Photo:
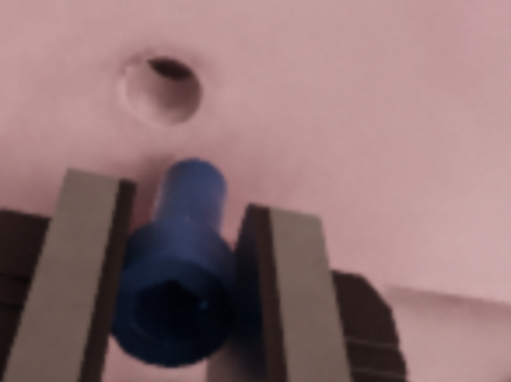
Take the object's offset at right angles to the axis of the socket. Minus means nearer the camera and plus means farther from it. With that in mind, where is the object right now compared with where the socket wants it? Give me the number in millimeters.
+9.1 mm
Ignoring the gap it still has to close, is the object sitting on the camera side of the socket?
No
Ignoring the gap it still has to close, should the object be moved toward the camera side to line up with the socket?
Yes
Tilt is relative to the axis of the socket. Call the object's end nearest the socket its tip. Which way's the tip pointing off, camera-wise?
Away from the camera.
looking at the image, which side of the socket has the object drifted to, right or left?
right
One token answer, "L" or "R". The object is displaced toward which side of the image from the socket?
R
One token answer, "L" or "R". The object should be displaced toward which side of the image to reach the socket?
L
